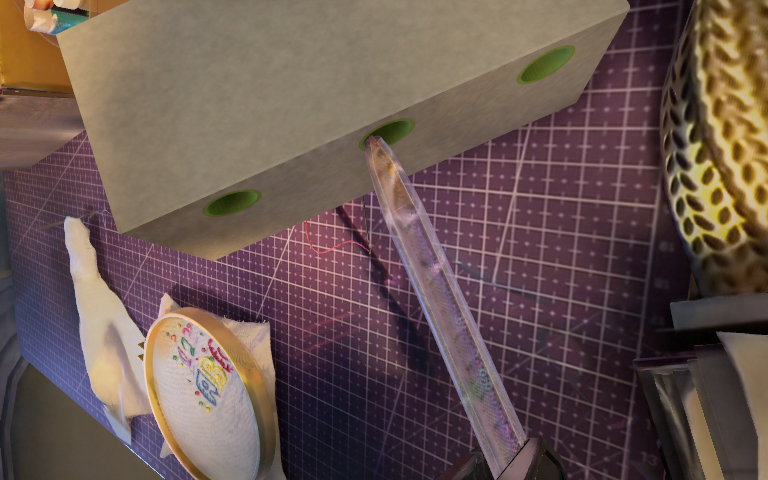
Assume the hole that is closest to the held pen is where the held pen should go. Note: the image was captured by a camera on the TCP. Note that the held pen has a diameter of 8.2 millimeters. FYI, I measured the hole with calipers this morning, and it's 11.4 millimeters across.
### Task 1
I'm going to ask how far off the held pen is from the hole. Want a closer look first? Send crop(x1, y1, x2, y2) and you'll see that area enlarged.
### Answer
crop(240, 50, 440, 250)
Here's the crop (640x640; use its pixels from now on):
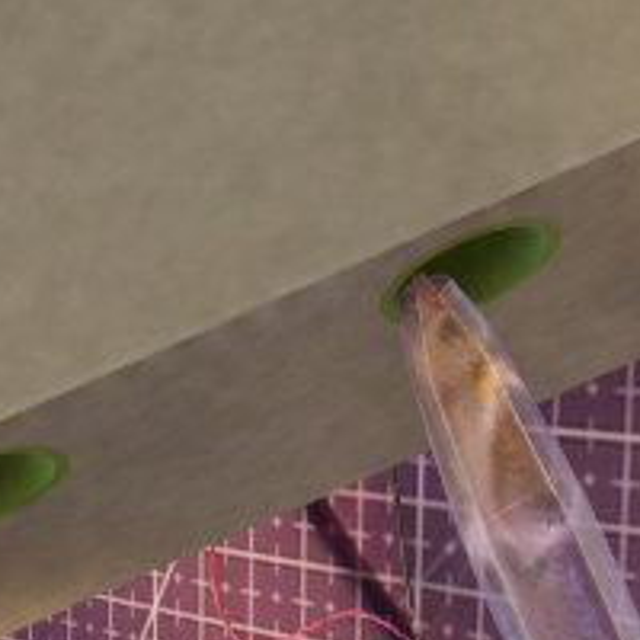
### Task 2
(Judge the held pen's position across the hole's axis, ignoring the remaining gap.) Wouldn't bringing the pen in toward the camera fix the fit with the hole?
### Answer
No
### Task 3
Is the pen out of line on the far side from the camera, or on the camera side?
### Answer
On the camera side, 9.5 mm.
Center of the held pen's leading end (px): (417, 274)
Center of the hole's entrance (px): (470, 273)
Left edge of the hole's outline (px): (395, 307)
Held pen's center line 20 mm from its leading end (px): (539, 556)
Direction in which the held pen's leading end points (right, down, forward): [-0.38, -0.90, 0.19]
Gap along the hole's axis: 2.3 mm
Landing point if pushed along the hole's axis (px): (403, 243)
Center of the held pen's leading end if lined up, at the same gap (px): (483, 301)
